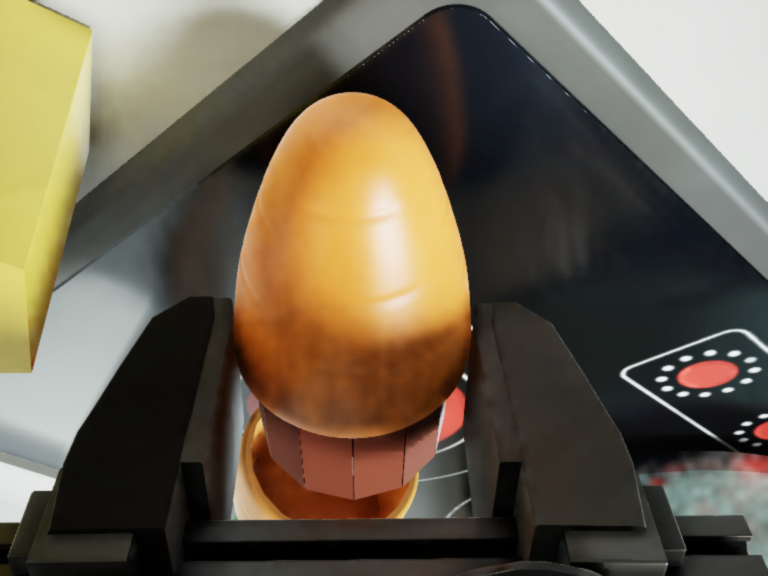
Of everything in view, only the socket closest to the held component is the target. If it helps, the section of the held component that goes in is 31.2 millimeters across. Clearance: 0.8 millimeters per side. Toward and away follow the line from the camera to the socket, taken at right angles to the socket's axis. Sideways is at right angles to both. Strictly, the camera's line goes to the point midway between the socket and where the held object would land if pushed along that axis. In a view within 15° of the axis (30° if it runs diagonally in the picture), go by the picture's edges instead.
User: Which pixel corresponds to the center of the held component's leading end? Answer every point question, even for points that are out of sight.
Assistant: (353, 416)
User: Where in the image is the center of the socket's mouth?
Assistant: (332, 455)
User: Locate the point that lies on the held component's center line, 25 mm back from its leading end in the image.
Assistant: (353, 331)
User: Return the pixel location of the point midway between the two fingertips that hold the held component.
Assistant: (353, 354)
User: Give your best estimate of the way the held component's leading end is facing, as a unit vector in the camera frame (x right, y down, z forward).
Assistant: [-0.03, 0.64, 0.77]
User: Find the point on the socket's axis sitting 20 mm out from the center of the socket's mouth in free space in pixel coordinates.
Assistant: (356, 405)
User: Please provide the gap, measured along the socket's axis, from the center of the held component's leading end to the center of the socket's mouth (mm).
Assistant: 27.5
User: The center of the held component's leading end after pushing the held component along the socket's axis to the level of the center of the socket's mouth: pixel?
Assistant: (319, 486)
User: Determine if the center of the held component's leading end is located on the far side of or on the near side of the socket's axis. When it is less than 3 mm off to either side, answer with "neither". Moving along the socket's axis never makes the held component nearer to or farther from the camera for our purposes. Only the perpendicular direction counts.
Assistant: Near side
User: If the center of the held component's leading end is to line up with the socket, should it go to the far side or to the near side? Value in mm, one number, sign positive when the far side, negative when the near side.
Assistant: 7.6
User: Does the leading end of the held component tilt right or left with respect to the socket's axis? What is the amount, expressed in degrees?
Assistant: 13° right
